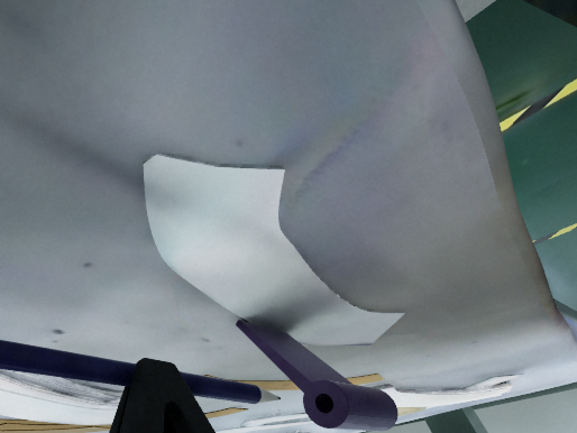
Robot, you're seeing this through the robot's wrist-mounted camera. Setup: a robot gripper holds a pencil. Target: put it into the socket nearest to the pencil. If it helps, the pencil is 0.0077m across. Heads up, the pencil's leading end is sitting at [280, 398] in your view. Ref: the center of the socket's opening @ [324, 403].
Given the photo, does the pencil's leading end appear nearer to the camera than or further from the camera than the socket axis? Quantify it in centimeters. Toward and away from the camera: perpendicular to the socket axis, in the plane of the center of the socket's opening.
0.2 cm further

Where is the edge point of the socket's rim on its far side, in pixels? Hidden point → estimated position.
[315, 402]

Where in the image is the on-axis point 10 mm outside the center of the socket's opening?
[311, 401]

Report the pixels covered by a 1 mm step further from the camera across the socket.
2.1

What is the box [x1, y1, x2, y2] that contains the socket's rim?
[315, 393, 333, 413]

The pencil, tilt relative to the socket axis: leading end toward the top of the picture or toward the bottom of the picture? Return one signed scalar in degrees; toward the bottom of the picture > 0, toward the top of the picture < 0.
1

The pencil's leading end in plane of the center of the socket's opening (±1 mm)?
No

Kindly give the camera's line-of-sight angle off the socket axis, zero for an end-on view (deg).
31

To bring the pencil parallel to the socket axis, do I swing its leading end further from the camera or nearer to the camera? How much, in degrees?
1 deg nearer

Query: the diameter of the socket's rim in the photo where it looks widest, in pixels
20

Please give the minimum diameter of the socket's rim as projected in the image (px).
17

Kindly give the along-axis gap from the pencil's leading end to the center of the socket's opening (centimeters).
2.9

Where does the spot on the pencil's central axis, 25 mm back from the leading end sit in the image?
[241, 392]

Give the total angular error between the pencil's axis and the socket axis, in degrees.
2
